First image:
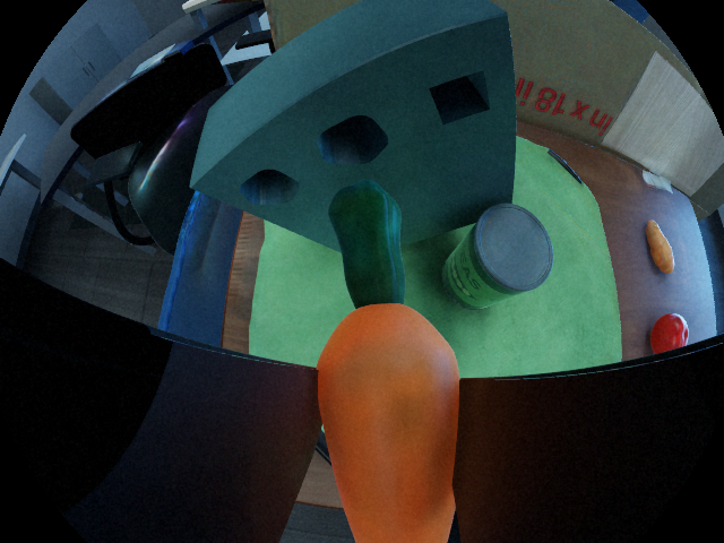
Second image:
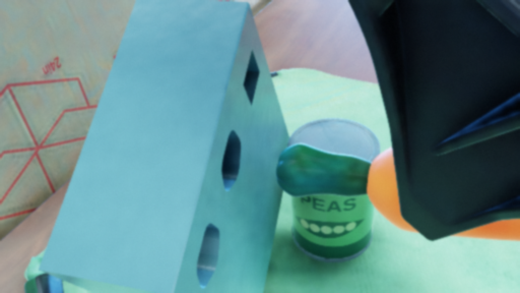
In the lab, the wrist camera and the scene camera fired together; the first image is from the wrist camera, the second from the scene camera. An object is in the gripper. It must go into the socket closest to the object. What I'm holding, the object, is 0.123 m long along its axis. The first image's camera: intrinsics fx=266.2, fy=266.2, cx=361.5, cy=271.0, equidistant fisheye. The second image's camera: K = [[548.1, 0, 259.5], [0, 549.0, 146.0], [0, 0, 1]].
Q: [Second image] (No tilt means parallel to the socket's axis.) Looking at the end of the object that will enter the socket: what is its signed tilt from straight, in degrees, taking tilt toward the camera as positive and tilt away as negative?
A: -3°
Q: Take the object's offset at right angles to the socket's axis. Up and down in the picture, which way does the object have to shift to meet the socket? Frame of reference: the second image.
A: Up
